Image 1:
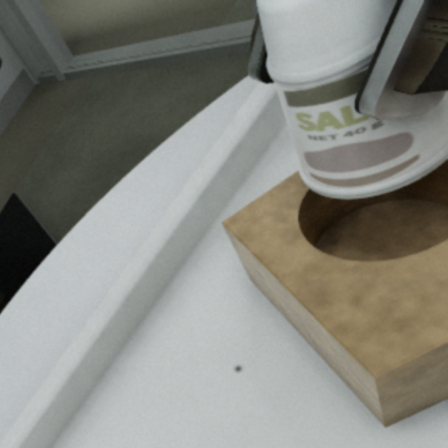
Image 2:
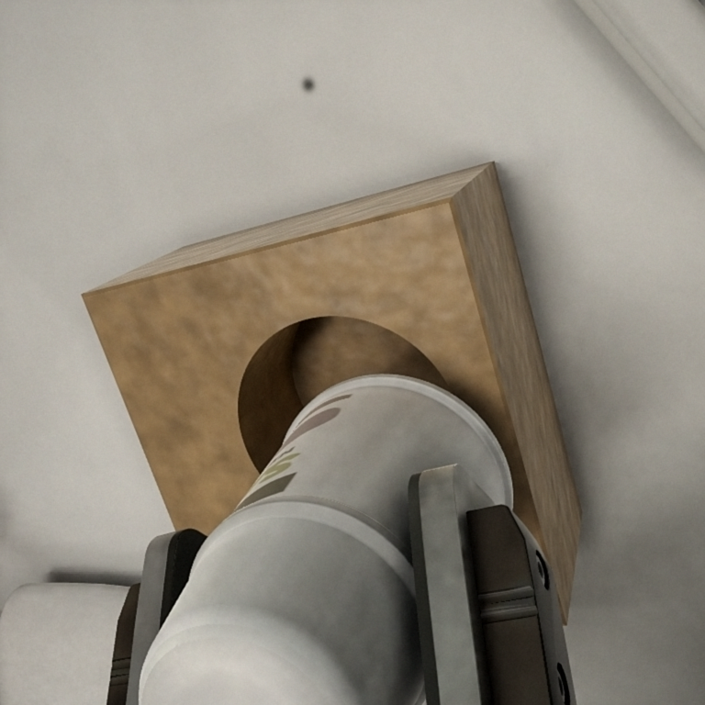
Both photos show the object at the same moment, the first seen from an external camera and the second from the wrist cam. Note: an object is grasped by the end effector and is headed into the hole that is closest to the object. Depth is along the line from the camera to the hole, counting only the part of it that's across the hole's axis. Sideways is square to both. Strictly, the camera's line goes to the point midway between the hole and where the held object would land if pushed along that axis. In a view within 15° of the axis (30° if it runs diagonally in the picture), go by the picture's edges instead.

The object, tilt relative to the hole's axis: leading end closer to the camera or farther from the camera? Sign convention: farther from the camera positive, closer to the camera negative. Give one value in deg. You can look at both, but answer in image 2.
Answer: 6

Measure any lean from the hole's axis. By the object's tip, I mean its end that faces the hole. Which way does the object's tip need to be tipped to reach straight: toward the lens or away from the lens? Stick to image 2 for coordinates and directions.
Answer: Toward the lens, by 6°.

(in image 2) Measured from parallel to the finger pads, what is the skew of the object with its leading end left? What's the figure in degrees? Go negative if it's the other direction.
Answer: 0
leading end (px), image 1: (376, 143)
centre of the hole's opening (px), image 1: (381, 200)
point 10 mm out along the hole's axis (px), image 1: (379, 181)
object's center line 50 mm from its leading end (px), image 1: (336, 20)
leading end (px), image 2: (393, 487)
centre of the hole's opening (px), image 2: (345, 429)
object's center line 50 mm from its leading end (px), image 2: (302, 634)
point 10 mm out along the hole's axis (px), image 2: (329, 451)
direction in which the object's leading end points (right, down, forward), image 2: [0.29, -0.25, 0.92]
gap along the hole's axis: 12.7 mm
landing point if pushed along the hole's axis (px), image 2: (410, 457)
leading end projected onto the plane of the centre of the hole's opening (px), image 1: (379, 169)
